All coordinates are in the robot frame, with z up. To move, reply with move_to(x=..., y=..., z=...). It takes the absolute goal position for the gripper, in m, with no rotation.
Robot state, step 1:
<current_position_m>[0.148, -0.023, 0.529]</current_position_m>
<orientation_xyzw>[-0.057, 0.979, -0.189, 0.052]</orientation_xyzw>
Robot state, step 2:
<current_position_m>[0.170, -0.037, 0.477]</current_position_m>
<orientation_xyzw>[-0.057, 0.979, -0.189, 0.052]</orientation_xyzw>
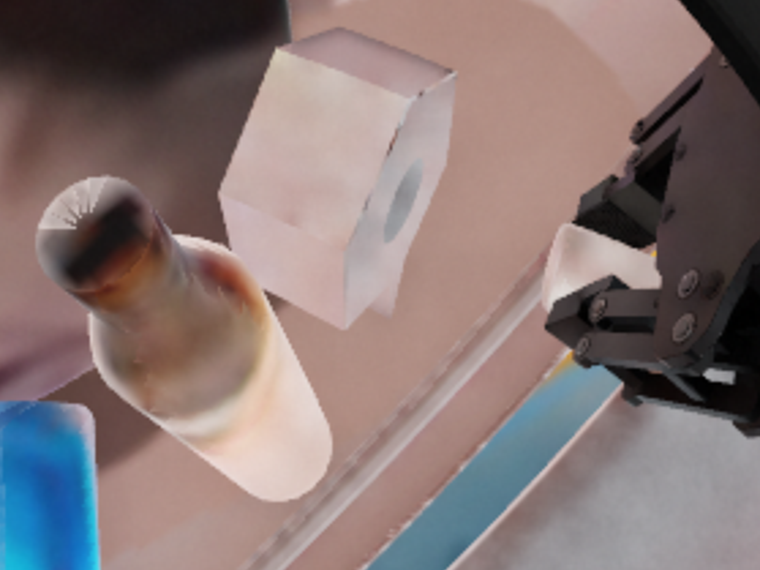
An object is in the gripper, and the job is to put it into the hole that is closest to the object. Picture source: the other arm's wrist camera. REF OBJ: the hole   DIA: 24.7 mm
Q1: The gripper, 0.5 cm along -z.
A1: move_to(x=0.170, y=-0.037, z=0.472)
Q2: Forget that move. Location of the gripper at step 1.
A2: [0.148, -0.023, 0.529]
